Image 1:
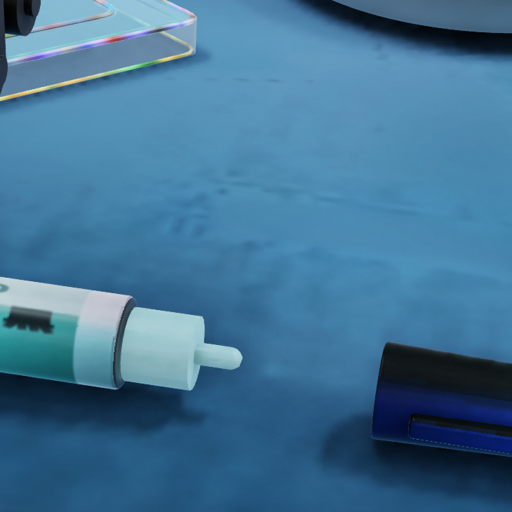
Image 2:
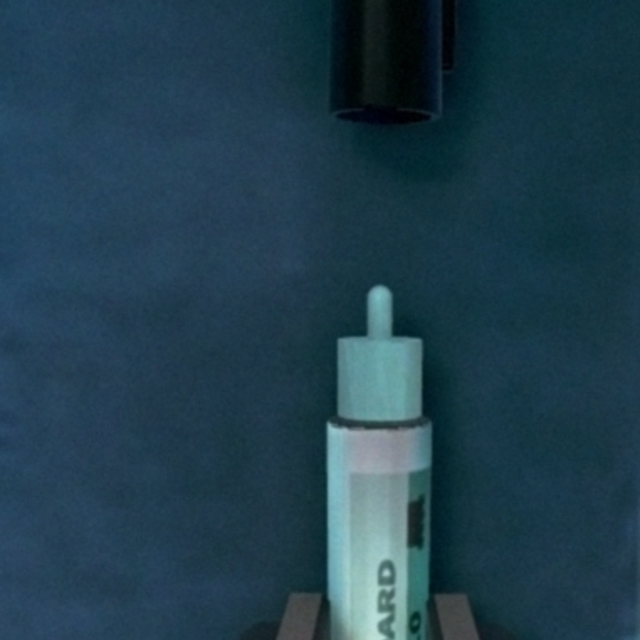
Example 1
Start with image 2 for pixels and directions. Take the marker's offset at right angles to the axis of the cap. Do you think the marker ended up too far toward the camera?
Yes
